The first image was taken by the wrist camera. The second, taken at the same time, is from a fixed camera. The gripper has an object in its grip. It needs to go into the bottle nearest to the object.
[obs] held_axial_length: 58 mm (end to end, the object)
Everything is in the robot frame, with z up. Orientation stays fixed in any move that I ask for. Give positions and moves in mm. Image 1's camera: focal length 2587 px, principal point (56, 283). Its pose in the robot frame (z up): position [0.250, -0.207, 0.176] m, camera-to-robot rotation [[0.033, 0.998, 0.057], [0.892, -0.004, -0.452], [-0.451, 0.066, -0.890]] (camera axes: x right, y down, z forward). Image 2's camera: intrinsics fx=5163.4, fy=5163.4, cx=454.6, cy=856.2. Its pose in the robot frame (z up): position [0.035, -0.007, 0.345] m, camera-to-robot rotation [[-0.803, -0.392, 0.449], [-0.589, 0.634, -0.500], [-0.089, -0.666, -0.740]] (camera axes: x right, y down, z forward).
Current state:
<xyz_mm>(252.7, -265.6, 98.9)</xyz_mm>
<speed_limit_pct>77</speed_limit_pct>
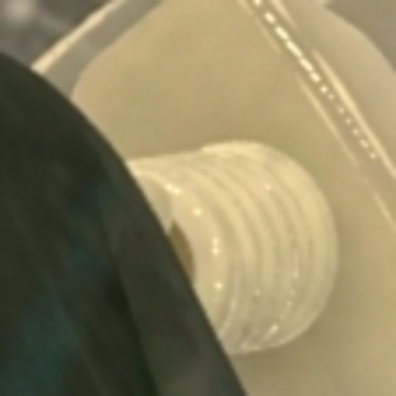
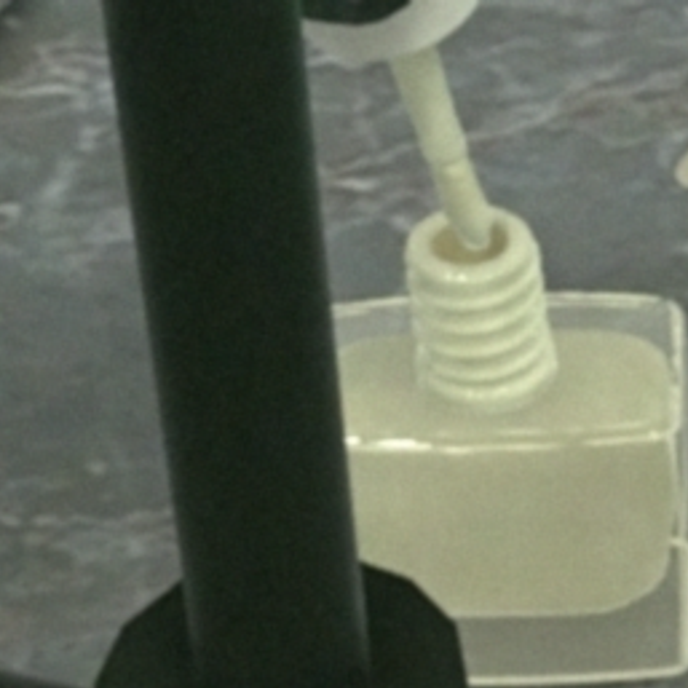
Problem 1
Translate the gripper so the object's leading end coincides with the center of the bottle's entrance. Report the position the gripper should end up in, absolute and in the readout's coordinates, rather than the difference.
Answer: (256.1, -268.5, 95.2)

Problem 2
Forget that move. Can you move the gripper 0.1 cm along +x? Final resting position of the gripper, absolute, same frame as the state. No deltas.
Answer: (253.7, -265.6, 98.9)
